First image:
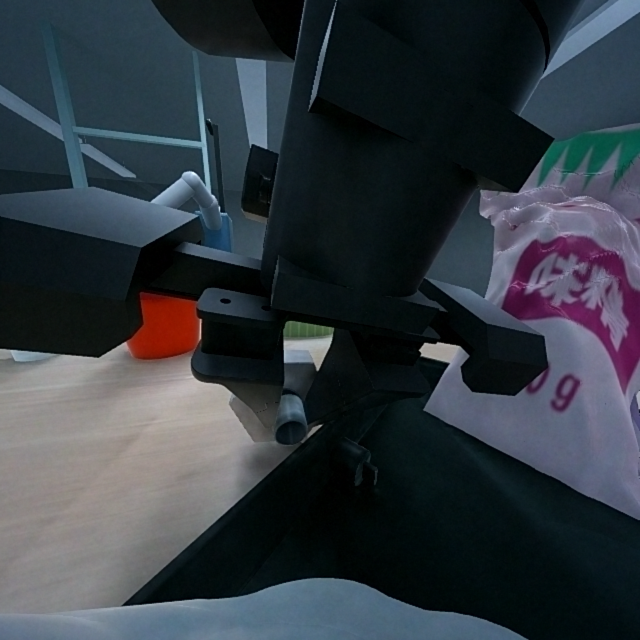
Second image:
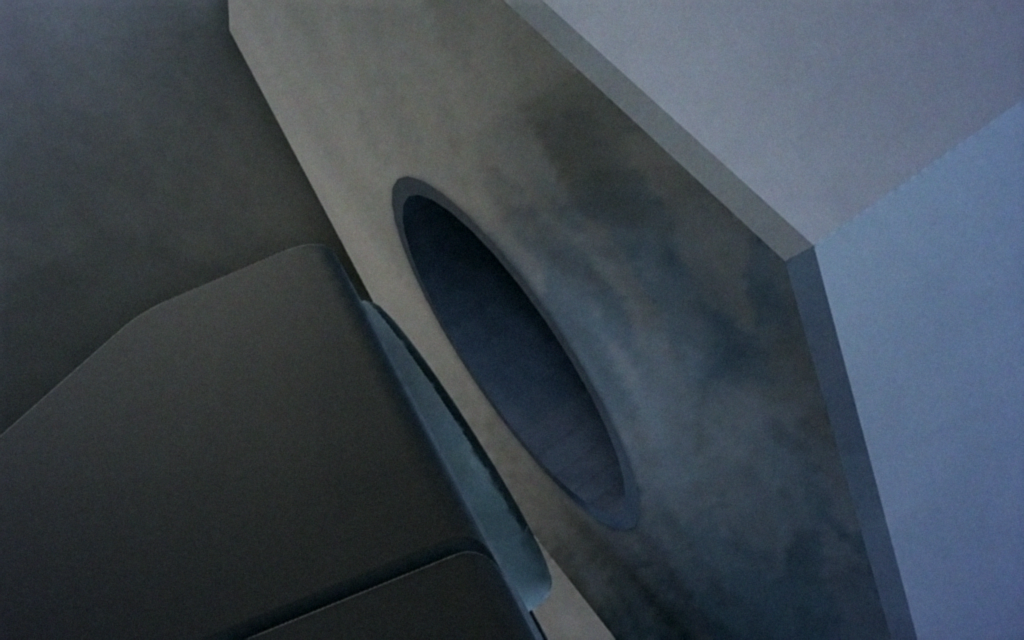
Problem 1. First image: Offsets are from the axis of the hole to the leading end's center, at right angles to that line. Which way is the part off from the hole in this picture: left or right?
right
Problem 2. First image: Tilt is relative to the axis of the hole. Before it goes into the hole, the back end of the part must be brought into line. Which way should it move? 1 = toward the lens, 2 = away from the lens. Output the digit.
1
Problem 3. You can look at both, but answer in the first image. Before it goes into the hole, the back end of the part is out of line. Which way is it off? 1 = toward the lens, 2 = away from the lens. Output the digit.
2
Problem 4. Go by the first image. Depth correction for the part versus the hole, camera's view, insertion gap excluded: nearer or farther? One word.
farther
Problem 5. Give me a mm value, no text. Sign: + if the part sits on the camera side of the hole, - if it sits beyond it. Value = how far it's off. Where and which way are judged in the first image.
1.0
